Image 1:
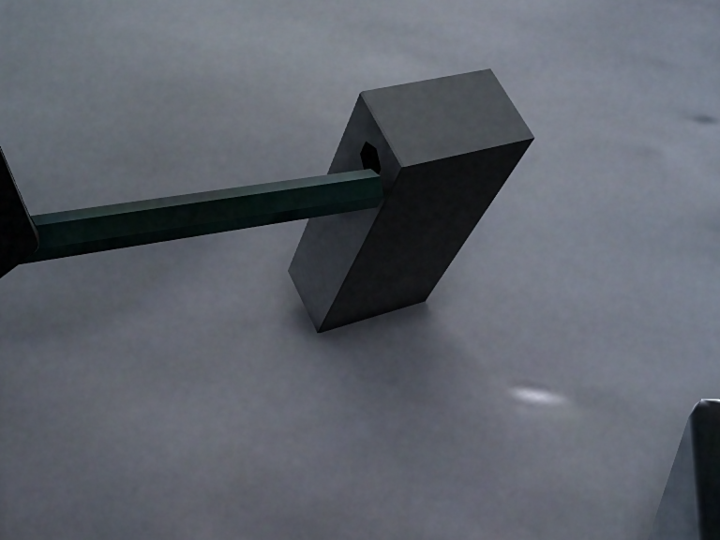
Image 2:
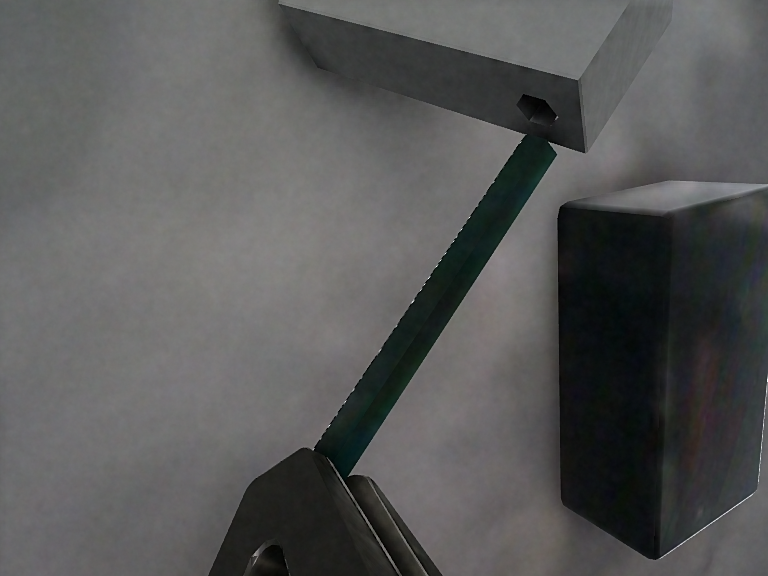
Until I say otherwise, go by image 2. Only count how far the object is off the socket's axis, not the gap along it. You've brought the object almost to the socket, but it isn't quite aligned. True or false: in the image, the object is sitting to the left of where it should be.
False
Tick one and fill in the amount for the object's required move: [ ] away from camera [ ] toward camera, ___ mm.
Toward camera, 5.9 mm
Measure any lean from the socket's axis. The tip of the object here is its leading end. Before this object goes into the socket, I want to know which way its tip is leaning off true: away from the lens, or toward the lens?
Away from the lens
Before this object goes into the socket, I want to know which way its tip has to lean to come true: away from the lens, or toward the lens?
Toward the lens
